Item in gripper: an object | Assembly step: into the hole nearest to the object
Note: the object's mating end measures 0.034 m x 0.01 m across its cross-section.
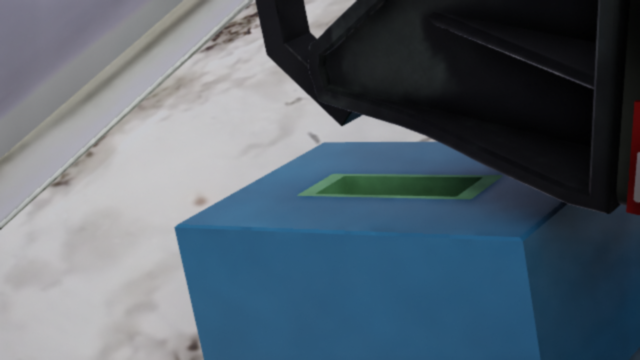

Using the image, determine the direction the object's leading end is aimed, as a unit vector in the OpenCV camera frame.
[0.19, 0.94, 0.29]
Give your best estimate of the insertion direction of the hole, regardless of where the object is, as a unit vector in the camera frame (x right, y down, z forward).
[0.18, 0.94, 0.27]
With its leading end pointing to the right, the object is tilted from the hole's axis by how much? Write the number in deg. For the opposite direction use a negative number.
+1
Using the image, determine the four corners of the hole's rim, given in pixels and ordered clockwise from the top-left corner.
[314, 193], [344, 175], [483, 177], [456, 196]
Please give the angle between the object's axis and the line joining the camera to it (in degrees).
76°
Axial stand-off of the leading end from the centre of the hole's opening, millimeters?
15.3 mm
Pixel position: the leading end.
[353, 119]
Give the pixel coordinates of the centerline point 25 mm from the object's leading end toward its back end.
[332, 9]
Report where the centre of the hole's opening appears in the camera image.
[397, 185]
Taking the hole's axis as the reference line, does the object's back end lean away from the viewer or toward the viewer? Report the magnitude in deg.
toward, 1°
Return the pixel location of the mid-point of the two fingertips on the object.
[330, 19]
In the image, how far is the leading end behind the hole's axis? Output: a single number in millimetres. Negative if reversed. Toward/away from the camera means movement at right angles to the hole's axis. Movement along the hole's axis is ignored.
+5.5
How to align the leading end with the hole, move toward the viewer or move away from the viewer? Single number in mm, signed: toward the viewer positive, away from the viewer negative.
+5.5
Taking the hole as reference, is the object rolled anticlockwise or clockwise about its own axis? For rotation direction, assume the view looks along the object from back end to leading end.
clockwise
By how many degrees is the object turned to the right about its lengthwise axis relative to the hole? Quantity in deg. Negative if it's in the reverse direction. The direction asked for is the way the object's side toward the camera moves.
-2
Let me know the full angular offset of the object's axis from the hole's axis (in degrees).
1°
